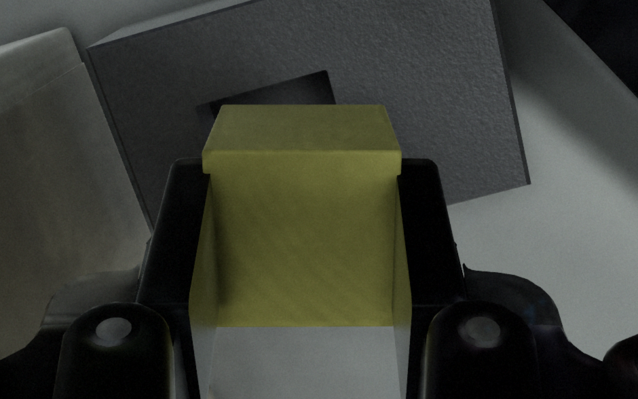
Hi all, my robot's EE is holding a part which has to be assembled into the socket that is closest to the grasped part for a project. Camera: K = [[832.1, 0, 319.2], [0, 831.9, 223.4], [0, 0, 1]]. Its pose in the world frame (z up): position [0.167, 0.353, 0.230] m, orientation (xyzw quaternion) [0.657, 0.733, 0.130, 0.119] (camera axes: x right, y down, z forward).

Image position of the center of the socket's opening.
(279, 152)

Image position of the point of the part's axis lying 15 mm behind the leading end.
(302, 209)

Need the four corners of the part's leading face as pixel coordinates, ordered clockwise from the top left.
(221, 103), (385, 103), (380, 253), (227, 254)

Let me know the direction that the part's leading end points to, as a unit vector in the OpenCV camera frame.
[-0.01, -0.37, 0.93]

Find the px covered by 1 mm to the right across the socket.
4.3

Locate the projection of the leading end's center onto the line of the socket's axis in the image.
(270, 205)

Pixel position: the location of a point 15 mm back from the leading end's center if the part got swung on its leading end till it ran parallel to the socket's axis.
(301, 207)

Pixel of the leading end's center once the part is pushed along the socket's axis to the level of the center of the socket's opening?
(307, 132)

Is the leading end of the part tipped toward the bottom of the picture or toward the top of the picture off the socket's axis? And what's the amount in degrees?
1.4° up

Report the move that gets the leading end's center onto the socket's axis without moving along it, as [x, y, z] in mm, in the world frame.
[5.5, -5.9, 0.0]

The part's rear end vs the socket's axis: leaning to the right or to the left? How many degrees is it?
0.7° right

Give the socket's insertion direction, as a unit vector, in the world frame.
[0.00, 0.00, -1.00]

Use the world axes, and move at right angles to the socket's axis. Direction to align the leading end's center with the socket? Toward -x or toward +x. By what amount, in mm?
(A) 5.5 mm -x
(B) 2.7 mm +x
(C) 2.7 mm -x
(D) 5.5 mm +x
D

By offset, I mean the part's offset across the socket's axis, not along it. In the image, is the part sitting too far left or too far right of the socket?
Right

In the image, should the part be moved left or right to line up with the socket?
Left

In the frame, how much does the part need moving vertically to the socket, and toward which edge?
4.8 mm, toward the bottom edge

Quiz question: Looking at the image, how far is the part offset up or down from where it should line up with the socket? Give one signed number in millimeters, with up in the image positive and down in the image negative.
+4.8 mm

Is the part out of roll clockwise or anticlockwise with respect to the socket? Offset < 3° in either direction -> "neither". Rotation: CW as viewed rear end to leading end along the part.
clockwise

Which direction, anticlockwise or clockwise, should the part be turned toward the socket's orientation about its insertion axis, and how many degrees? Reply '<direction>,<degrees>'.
anticlockwise,15.8
